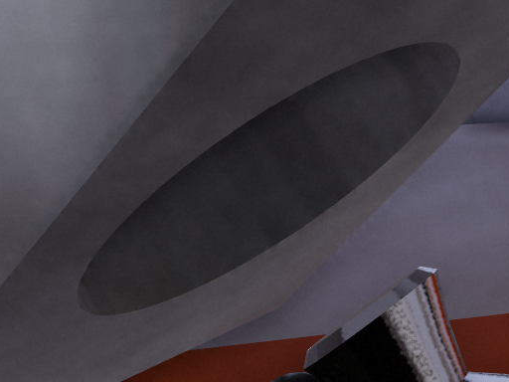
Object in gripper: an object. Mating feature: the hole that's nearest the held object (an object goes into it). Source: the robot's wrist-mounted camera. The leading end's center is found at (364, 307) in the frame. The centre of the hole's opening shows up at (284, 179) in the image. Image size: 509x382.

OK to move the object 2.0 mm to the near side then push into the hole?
Not yet. Swing the object's tail end 10 degrees to the near side, pivoting on its leading end. Then make that move, and slide it straight in.
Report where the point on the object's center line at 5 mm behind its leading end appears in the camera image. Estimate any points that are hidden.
(398, 360)
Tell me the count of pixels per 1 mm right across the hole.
12.5
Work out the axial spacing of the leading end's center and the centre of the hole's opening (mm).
12.2 mm
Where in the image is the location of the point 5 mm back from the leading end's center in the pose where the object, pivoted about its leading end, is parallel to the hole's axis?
(398, 360)
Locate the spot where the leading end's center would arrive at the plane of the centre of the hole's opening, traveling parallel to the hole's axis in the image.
(286, 186)
